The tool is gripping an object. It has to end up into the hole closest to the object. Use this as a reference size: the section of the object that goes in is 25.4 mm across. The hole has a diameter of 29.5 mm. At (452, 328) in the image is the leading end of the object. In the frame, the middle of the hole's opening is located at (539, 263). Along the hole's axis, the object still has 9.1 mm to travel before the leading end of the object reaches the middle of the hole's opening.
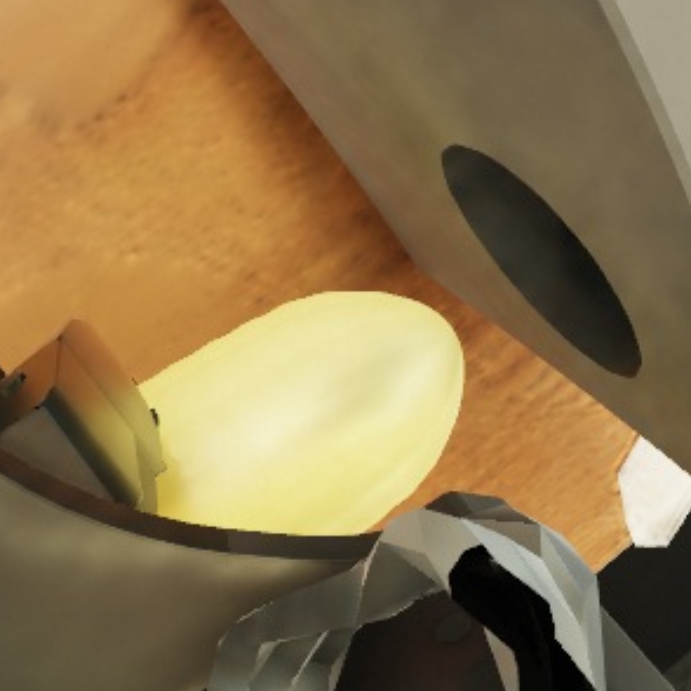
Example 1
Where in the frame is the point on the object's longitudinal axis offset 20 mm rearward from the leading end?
(310, 424)
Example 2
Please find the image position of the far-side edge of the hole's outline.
(513, 284)
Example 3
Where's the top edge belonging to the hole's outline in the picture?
(441, 152)
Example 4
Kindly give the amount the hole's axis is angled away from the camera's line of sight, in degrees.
74
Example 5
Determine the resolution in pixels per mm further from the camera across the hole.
2.6
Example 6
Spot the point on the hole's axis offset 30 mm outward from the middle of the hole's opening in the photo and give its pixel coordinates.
(314, 453)
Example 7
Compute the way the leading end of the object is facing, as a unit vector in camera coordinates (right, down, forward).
[0.81, -0.55, -0.20]
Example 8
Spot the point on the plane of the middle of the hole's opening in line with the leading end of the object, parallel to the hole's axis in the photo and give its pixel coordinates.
(509, 280)
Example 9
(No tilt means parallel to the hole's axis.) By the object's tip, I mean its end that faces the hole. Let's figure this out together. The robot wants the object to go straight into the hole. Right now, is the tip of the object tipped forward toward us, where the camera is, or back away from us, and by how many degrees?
Forward toward us, 3 degrees.
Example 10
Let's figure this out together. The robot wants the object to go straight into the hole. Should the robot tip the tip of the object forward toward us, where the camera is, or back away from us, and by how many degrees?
Back away from us, 3 degrees.
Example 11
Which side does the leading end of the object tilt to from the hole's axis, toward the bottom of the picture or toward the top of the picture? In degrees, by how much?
6° down
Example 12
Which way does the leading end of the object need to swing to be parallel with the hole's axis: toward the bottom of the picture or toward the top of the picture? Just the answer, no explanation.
Up
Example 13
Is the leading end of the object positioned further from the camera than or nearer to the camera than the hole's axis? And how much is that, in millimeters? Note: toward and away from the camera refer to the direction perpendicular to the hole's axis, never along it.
14.9 mm further
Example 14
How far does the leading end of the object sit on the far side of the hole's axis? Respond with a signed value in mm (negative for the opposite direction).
14.9
